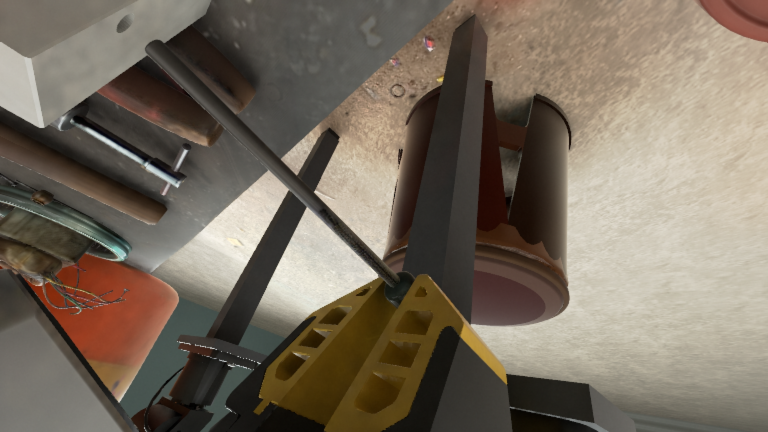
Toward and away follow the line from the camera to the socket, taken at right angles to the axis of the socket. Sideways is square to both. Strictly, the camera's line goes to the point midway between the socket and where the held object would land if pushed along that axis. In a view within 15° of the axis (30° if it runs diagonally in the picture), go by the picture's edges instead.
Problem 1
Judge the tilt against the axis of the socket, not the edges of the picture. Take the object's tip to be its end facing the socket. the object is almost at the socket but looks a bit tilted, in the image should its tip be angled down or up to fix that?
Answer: its tip should be angled down.
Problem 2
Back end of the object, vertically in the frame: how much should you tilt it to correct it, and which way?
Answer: 8°, up
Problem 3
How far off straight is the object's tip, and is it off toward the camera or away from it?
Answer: 6°, away from the camera
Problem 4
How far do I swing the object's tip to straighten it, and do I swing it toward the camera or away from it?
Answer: 6°, toward the camera
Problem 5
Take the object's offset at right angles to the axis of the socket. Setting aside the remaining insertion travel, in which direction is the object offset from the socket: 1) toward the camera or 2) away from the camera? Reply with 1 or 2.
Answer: 1
